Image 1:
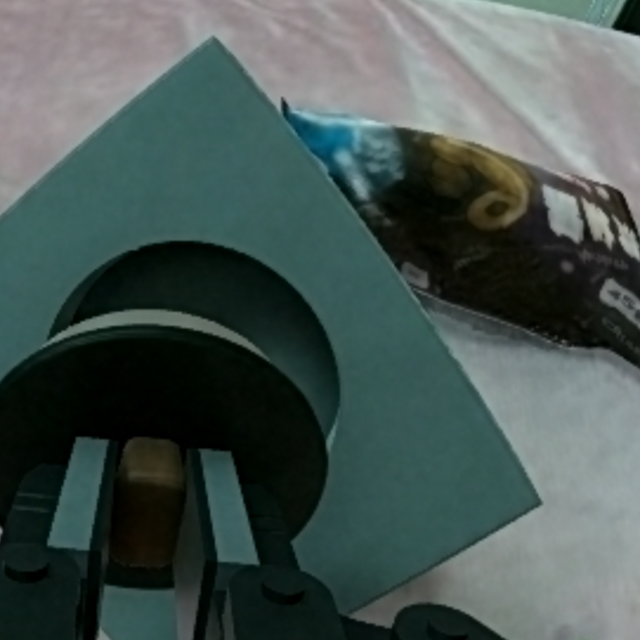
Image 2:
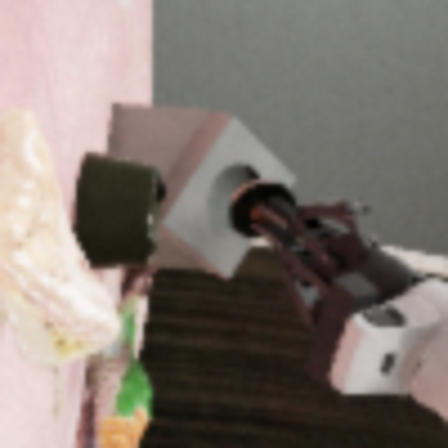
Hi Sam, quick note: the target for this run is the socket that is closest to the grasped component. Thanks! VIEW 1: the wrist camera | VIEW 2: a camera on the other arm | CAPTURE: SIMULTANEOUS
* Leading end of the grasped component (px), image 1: x=151, y=428
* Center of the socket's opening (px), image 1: x=184, y=395
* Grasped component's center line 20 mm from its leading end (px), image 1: x=146, y=510
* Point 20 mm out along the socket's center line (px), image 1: x=162, y=423
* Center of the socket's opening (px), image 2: x=235, y=197
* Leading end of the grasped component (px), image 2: x=257, y=203
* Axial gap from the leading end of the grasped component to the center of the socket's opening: 27 mm
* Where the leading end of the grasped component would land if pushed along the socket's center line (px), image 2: x=236, y=196
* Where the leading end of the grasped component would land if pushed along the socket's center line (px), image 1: x=182, y=390

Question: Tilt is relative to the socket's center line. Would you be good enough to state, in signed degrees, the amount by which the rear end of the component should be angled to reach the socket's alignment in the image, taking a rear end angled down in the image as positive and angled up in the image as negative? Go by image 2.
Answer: -22°

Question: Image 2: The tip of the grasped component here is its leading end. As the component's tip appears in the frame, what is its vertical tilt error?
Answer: Tip tilted up

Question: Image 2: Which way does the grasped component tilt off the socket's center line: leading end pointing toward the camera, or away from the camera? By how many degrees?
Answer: Away, 14 degrees

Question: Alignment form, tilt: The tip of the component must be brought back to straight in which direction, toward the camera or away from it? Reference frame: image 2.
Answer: The tip must be brought back 14° toward the camera.

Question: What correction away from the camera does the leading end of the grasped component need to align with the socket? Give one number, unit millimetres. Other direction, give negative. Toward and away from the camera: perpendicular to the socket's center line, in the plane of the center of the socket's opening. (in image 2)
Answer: -1

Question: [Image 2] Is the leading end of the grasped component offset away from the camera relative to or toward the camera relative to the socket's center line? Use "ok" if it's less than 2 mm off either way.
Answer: ok

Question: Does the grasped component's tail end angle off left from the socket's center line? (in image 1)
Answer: No

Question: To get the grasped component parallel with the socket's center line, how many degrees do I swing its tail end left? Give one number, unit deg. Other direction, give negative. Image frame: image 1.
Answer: 11

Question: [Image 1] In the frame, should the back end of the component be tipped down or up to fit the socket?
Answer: up

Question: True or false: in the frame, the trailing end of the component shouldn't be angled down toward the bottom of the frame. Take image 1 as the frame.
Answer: True
